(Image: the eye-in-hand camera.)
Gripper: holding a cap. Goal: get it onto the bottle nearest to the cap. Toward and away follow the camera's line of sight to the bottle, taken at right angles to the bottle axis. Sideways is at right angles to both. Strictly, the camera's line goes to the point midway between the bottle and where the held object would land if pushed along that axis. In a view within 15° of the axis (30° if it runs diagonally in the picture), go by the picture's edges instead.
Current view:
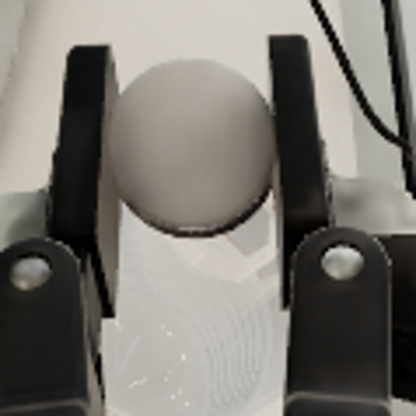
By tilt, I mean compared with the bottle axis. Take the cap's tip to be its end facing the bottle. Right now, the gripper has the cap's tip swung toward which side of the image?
Right

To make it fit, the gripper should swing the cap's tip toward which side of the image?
Left

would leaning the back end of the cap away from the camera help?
yes

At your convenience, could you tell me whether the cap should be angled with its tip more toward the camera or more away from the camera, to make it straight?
Toward

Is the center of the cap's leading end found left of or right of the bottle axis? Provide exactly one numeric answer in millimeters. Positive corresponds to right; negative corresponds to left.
-10

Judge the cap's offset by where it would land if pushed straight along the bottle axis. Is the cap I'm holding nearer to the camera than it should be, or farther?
It's farther than it should be.

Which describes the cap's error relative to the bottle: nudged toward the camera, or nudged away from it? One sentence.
It's nudged away from the camera.

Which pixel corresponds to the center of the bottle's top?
[236, 202]

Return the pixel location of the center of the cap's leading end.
[194, 154]

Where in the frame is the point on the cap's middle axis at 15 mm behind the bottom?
[190, 142]

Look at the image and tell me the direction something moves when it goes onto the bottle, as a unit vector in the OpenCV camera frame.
[-0.21, 0.37, 0.91]

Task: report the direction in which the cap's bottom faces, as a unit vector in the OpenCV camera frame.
[0.00, 0.13, 0.99]

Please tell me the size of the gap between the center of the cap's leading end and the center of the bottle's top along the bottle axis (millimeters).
7 mm

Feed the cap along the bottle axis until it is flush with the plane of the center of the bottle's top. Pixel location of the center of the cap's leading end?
[187, 168]

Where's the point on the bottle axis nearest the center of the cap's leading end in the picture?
[245, 189]

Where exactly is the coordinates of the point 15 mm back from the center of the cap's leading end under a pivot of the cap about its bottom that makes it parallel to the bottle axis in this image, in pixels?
[212, 118]
